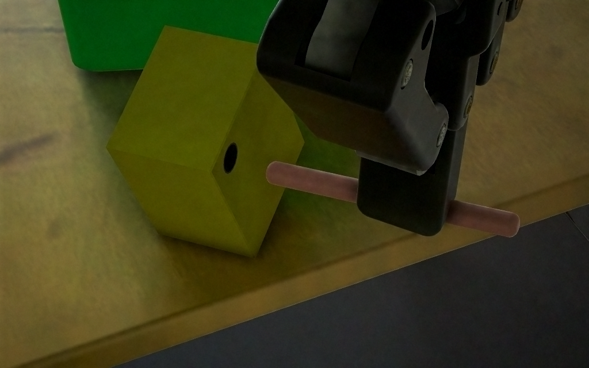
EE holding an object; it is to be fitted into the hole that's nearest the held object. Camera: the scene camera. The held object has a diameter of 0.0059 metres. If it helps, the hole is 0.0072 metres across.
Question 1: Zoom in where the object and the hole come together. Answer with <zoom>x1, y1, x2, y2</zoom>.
<zoom>200, 60, 390, 250</zoom>
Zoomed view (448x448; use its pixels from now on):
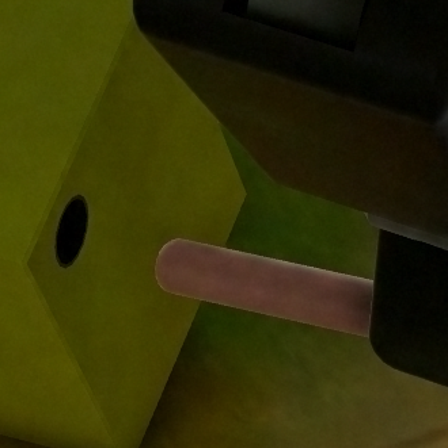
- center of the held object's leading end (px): [160, 262]
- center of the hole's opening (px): [71, 231]
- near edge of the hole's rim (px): [58, 228]
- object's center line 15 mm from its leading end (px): [289, 290]
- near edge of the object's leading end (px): [150, 260]
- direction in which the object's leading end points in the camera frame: [-0.91, -0.20, 0.37]
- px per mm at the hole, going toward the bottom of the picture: 9.2
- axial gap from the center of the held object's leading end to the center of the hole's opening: 11.6 mm
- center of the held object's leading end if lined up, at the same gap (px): [168, 253]
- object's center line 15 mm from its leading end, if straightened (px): [289, 292]
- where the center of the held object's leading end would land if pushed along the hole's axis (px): [63, 240]
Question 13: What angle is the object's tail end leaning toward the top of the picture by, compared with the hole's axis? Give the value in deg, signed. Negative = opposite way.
1
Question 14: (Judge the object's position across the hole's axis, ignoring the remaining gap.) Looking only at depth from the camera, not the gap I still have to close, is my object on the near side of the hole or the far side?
It's on the near side.
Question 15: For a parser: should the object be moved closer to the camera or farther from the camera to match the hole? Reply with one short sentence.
It should be moved farther from the camera.
